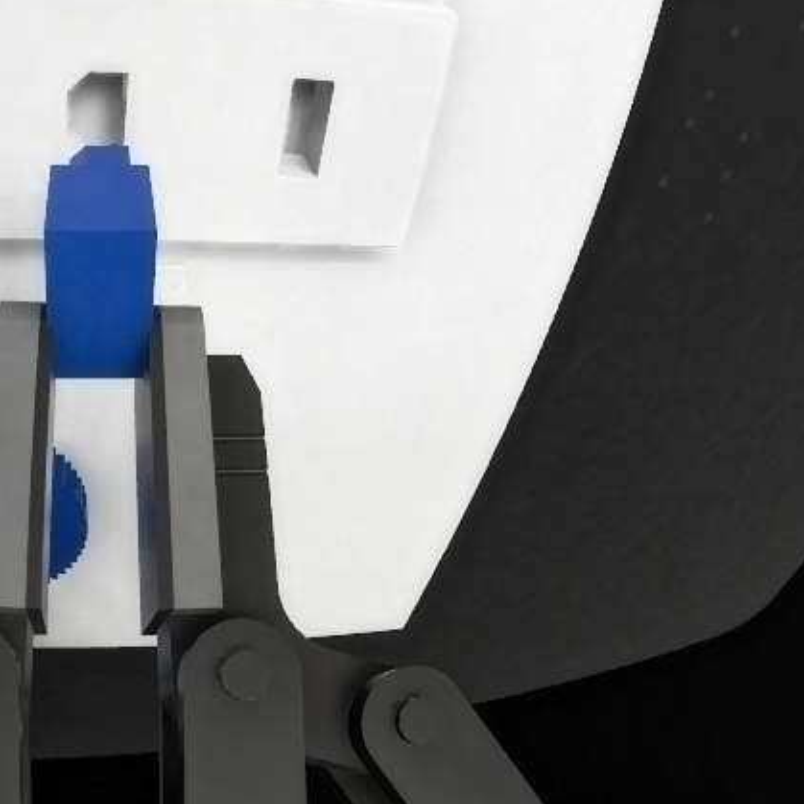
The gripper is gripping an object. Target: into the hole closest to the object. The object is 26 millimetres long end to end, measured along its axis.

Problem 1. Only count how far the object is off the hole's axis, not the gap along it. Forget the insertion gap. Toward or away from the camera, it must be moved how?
Away from the camera

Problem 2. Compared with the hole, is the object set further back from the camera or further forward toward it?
Further forward
